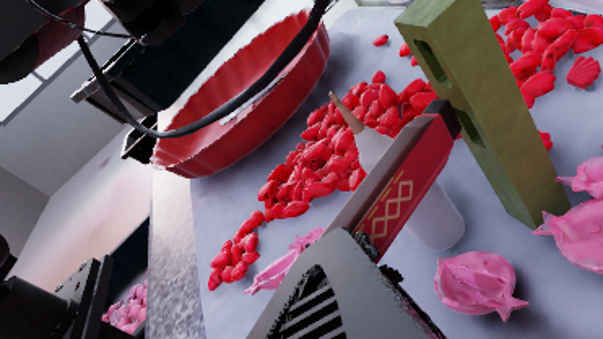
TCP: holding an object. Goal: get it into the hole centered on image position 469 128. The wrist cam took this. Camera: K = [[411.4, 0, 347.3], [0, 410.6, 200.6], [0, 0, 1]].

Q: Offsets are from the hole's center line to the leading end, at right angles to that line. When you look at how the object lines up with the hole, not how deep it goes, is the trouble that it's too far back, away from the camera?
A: No
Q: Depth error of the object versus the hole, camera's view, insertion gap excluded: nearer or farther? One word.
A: nearer
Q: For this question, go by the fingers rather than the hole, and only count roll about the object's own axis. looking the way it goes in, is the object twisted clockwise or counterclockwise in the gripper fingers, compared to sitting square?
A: clockwise
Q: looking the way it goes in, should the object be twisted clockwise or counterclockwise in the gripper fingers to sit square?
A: counterclockwise
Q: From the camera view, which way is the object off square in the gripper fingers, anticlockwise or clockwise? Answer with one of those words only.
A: clockwise
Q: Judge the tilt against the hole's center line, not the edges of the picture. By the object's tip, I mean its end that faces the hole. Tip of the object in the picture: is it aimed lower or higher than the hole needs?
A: higher
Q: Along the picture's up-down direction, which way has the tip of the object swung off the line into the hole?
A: Upward
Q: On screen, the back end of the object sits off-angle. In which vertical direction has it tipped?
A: Down
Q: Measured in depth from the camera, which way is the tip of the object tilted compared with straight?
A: Away from the camera
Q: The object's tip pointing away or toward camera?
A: away
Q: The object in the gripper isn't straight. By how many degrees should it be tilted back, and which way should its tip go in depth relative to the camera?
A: 20°, tip toward the camera
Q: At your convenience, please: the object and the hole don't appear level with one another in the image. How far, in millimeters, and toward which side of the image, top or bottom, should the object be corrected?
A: Toward the bottom, 9 mm
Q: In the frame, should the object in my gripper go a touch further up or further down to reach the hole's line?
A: down
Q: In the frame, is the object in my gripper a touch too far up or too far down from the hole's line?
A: up
